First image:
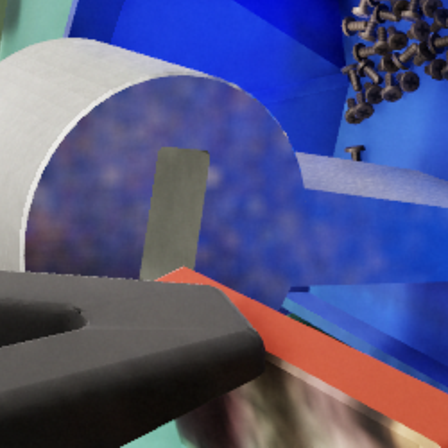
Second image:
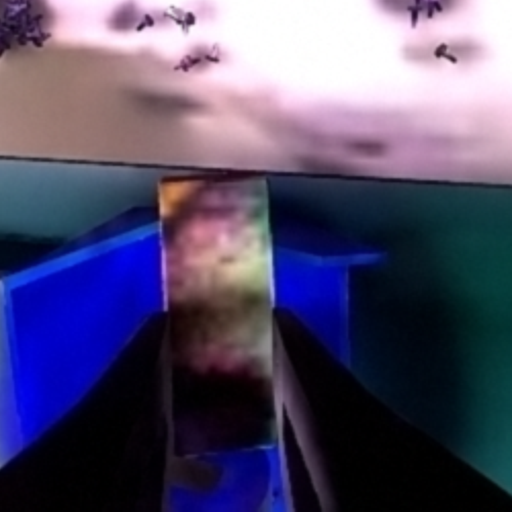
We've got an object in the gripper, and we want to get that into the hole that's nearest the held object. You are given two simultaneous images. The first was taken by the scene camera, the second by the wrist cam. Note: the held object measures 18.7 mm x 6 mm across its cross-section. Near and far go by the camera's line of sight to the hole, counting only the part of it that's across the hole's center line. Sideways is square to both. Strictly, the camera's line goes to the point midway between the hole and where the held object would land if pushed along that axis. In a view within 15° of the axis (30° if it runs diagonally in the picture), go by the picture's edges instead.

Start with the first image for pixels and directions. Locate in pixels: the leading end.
(181, 352)
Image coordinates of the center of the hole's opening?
(173, 231)
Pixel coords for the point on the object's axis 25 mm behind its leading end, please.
(317, 437)
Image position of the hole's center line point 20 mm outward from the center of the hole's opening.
(256, 282)
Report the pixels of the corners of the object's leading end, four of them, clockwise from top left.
(138, 284), (183, 262), (222, 418), (178, 444)
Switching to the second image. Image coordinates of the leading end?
(224, 443)
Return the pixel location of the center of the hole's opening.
(168, 468)
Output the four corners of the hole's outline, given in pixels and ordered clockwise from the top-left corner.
(128, 445), (225, 466), (213, 495), (111, 471)
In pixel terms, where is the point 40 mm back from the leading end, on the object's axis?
(214, 217)
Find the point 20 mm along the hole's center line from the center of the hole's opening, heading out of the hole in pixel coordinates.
(165, 366)
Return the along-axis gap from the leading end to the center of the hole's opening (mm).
8.3 mm
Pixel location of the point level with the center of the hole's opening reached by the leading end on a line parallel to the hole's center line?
(225, 486)
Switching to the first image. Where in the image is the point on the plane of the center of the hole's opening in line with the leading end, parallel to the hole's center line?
(150, 327)
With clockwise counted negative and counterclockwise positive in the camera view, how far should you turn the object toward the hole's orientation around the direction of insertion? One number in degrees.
-24°
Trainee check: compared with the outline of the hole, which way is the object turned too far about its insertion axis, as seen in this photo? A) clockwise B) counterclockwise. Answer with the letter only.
B
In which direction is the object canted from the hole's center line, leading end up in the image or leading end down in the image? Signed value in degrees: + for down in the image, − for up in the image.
4
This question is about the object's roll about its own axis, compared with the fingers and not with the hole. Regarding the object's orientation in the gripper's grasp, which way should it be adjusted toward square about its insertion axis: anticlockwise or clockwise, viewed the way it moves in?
Clockwise
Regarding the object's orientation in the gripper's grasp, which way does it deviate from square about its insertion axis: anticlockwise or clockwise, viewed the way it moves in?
Anticlockwise
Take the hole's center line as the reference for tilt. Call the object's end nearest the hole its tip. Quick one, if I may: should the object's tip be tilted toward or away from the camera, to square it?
Away
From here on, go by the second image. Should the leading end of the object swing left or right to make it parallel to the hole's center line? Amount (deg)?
left, 1 degree
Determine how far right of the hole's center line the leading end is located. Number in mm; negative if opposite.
10.1
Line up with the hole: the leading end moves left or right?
left
